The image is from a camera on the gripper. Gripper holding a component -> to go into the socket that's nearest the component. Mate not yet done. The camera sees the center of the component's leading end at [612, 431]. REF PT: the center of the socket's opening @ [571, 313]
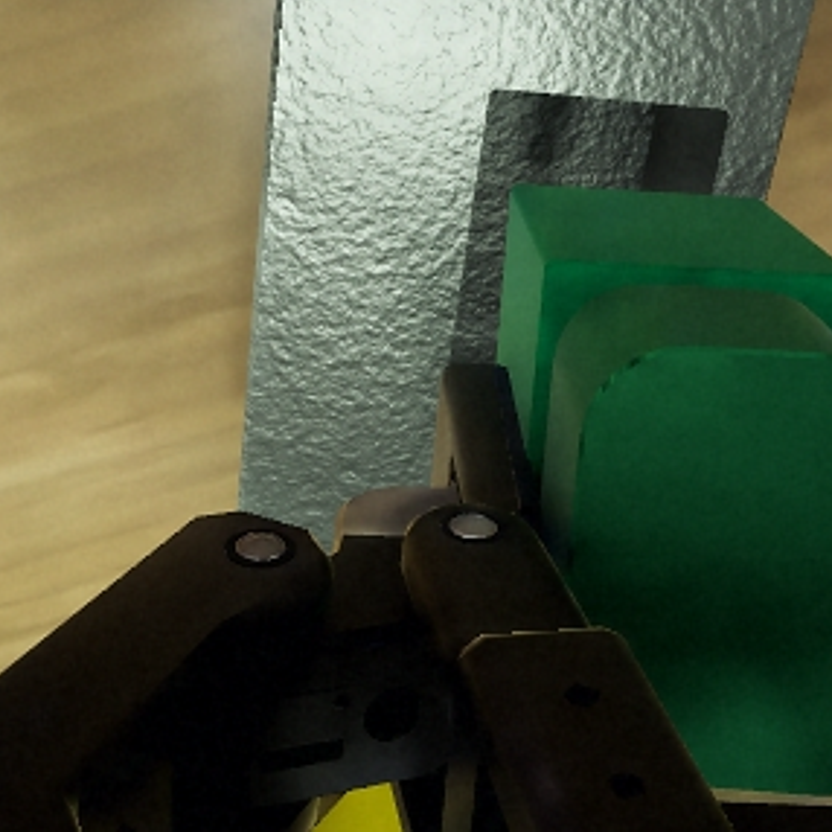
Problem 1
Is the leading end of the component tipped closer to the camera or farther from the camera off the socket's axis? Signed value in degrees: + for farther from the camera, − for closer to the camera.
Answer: +12
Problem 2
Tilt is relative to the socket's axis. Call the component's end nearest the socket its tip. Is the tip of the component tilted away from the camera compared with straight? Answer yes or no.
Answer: yes
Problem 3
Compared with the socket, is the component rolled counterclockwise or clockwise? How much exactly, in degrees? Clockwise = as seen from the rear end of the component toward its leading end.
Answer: 3° counterclockwise
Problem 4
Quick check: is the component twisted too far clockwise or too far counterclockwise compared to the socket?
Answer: counterclockwise
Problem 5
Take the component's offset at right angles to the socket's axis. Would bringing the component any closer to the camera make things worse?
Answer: No
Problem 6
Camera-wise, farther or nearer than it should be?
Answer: Farther
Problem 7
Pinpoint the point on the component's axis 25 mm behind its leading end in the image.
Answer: [647, 513]
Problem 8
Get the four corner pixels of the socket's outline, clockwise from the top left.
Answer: [489, 87], [730, 109], [640, 506], [429, 493]
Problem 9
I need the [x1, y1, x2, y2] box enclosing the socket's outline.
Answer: [429, 87, 730, 506]
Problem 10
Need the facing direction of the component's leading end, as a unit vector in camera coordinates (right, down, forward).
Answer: [-0.02, -0.26, 0.97]
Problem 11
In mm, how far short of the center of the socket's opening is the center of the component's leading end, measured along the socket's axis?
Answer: 24.4 mm
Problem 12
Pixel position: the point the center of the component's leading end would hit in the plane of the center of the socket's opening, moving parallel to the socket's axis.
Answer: [580, 339]
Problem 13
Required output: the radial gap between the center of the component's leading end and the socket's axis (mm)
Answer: 4.5
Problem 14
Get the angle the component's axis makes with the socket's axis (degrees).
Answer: 12
